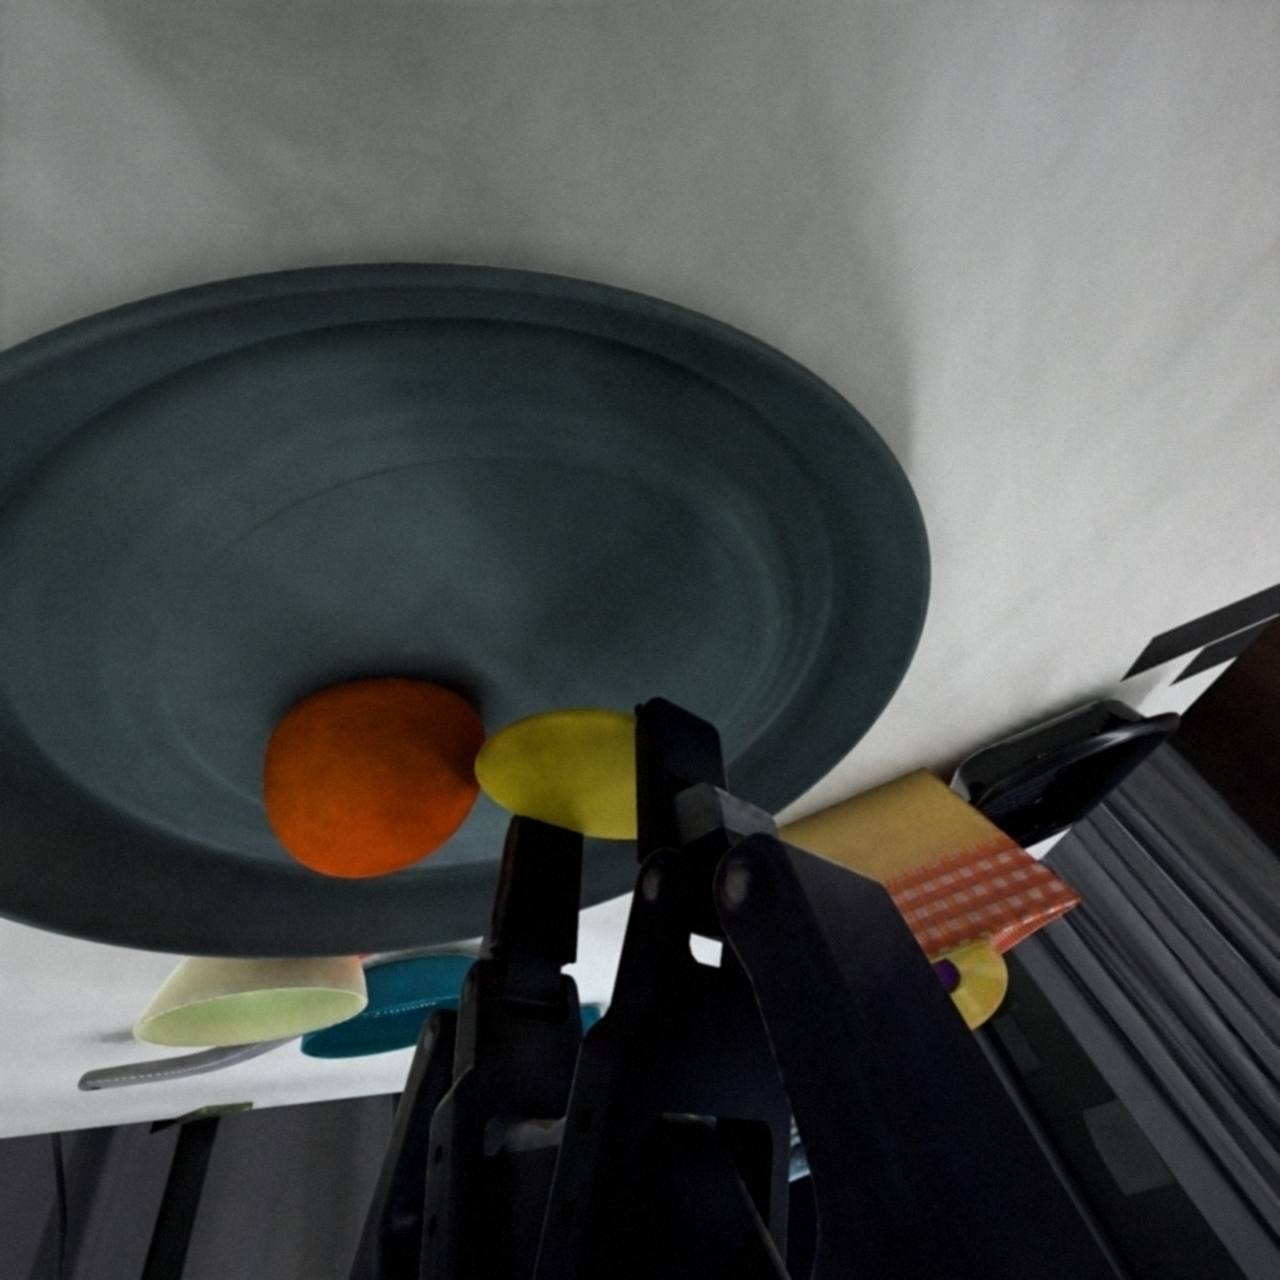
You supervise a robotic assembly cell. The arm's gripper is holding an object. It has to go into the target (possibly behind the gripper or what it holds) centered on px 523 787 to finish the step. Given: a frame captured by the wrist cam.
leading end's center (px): (609, 776)
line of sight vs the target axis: 61°
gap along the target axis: 10 mm
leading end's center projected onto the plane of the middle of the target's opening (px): (601, 746)
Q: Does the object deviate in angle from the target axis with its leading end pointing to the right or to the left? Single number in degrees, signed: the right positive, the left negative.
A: +15
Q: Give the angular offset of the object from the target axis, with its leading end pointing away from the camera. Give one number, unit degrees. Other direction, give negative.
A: +2
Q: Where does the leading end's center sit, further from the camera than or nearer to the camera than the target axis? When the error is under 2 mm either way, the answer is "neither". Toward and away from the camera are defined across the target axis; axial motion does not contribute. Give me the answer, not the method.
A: nearer
